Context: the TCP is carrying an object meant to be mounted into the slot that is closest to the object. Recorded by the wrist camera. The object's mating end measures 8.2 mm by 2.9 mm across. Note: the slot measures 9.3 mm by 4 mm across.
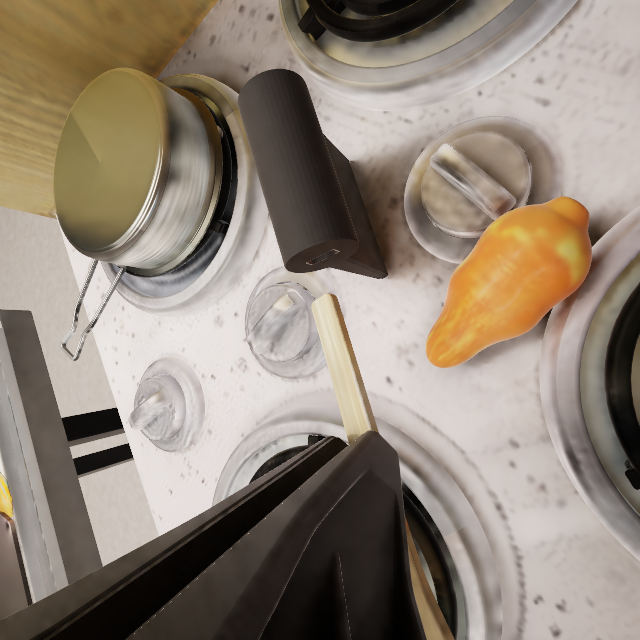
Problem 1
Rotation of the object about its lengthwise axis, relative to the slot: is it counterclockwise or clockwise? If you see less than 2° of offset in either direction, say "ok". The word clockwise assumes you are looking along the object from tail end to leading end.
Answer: counterclockwise

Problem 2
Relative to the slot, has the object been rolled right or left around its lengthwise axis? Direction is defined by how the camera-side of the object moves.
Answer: left

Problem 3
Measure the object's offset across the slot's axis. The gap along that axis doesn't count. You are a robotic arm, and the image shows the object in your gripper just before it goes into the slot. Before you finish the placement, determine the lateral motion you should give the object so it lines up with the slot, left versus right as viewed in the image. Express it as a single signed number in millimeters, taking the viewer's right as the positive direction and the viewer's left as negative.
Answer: +3.6 mm

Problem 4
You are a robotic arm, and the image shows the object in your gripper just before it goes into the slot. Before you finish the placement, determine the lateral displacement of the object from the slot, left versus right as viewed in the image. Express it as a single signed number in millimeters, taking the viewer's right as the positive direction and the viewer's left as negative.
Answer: -3.6 mm

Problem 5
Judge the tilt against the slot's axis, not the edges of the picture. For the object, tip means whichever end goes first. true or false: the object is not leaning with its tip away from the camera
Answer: false

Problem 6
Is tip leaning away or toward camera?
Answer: away

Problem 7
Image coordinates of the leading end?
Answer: [322, 298]

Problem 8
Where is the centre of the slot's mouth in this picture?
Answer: [322, 257]

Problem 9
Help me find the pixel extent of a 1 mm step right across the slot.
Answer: 3.4

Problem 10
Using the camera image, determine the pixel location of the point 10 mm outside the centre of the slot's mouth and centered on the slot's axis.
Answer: [332, 288]

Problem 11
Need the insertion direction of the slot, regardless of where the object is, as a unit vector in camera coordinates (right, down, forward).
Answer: [-0.28, -0.94, 0.18]

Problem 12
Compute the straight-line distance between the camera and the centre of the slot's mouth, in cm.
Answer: 11.5 cm

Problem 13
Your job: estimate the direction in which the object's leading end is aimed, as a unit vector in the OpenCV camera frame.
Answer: [-0.25, -0.89, 0.38]

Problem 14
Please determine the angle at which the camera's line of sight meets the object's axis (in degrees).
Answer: 65

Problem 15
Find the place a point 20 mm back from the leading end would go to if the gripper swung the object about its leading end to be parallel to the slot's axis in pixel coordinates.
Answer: [342, 365]

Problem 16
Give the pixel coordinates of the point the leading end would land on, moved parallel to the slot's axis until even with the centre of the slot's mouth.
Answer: [310, 260]

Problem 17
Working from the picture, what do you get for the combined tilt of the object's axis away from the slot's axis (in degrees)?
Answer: 12
